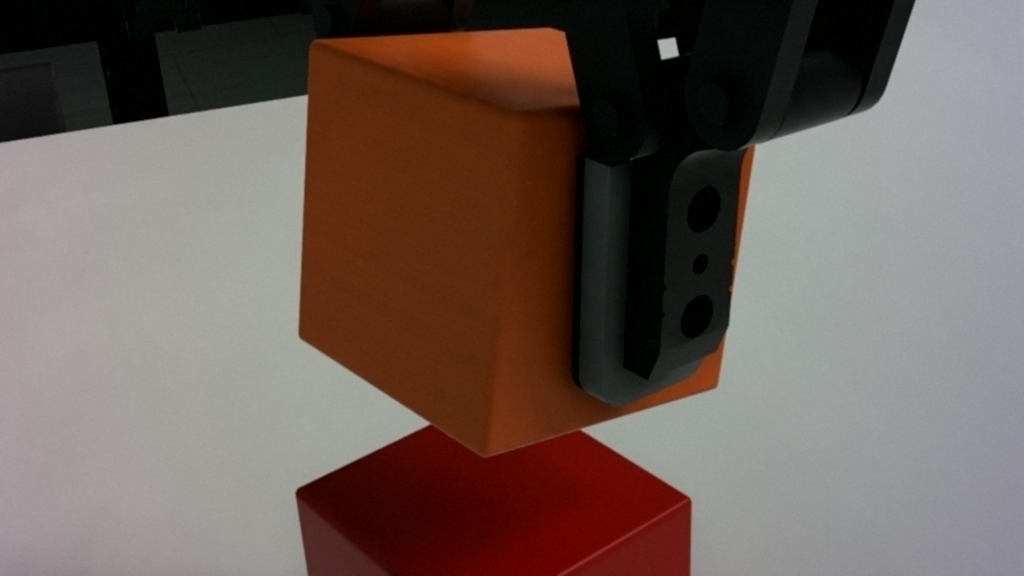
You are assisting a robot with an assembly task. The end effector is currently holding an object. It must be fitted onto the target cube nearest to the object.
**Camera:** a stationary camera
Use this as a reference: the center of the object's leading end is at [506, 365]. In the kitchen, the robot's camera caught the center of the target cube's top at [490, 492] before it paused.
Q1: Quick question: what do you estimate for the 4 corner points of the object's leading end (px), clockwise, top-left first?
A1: [294, 339], [523, 292], [720, 390], [483, 462]
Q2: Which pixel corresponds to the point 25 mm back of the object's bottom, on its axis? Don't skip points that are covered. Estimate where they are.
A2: [520, 220]
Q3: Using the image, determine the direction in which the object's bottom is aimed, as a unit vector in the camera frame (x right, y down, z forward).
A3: [-0.09, 0.94, 0.34]
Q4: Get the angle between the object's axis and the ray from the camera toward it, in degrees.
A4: 66.8
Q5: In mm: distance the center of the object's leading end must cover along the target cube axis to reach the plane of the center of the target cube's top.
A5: 26 mm
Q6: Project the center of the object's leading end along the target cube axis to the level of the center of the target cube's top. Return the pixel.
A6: [513, 492]
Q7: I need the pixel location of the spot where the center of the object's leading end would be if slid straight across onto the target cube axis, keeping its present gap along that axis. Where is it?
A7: [481, 365]
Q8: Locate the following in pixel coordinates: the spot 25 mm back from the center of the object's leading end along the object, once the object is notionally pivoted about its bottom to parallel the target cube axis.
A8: [498, 228]
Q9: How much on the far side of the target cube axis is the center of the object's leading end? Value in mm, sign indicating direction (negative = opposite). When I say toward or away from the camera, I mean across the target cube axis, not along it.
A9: 0
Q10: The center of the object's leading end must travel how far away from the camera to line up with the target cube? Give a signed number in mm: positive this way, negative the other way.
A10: 0
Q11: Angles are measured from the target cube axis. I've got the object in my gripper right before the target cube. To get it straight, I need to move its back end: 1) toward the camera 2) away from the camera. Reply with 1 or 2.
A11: 1
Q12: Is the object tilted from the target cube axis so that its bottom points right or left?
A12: Left
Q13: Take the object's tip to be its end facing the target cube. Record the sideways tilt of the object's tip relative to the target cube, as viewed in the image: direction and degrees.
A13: Left, 8.2°
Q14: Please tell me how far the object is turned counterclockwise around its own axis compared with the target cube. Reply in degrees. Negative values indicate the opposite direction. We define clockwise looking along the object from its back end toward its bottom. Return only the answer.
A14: 0.5
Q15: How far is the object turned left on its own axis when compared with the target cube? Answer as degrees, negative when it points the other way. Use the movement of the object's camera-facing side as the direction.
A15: -0.5
